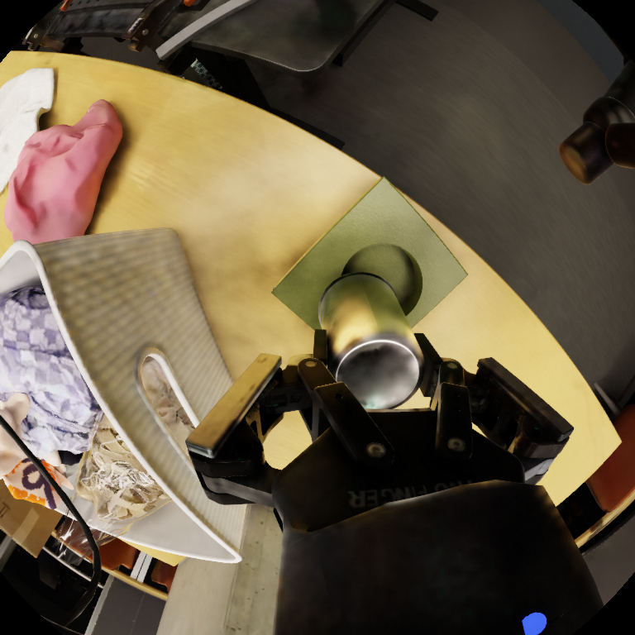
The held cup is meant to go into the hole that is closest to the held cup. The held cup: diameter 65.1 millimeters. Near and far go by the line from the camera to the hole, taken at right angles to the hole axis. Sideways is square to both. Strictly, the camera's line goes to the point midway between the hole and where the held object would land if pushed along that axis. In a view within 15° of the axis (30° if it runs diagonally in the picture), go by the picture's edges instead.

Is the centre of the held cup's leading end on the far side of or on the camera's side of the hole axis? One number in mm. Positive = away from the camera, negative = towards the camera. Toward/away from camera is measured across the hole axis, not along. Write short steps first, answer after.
Leading end at [359, 311], hole at [382, 285]
Gap along the axis ≈ 12.8 mm
Pushed straight in, it lands at [357, 306]
Its miss has a component of 7.2 px away from the camera
Scale that way ≈ 1.14 px/mm
Offset = 7.2 / 1.14 = 6.3 mm
Final answer: 6.3
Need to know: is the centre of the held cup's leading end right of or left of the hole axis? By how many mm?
left, 26.2 mm
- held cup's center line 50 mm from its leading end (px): [368, 340]
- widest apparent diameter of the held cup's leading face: 81 px
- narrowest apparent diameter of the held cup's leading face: 75 px
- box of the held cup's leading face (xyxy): [318, 271, 399, 347]
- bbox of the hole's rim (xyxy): [339, 243, 422, 325]
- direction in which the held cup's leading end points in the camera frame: [0.03, -0.38, 0.92]
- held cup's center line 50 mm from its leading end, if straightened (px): [368, 339]
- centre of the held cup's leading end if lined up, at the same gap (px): [385, 290]
